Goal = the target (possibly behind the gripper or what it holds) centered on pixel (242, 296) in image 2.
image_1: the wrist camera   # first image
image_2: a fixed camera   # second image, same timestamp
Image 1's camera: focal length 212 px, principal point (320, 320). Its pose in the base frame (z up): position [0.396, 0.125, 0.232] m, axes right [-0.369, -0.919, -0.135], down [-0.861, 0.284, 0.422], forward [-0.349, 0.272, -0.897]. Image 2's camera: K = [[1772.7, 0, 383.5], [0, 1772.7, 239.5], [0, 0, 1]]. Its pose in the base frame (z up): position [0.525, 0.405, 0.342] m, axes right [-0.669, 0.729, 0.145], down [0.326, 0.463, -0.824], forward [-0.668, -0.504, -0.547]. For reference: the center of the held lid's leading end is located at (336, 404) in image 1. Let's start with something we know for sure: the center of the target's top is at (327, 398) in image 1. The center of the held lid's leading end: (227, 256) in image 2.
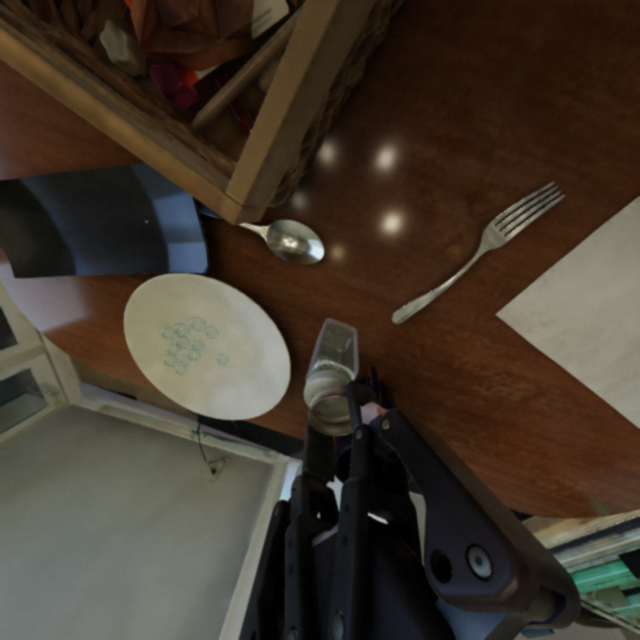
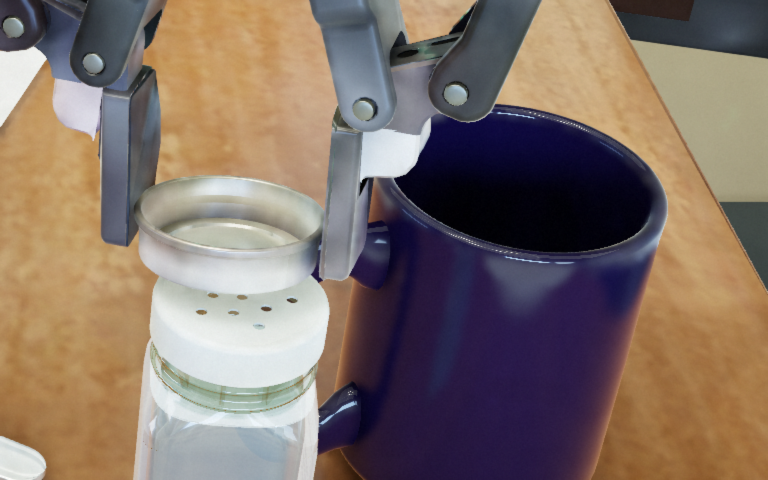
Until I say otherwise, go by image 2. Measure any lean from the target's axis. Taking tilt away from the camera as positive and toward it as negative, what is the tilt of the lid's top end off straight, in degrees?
+10.2°
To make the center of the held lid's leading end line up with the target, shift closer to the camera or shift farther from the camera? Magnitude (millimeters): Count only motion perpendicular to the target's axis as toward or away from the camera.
closer, 6.1 mm
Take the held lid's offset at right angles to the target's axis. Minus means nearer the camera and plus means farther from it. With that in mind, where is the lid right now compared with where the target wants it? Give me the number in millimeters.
+6.1 mm
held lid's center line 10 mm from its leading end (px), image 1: (338, 415)
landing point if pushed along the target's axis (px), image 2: (225, 278)
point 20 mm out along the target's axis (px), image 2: (251, 223)
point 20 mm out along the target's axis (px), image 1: (325, 419)
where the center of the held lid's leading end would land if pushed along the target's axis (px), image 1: (337, 398)
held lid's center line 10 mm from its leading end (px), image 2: (231, 216)
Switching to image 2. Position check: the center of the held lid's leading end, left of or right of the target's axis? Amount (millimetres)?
left, 4.3 mm
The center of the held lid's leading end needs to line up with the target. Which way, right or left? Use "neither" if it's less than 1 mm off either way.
right
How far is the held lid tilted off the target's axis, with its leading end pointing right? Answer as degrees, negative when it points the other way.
1.9
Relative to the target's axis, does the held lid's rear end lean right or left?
left
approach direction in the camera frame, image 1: [0.13, -0.42, 0.90]
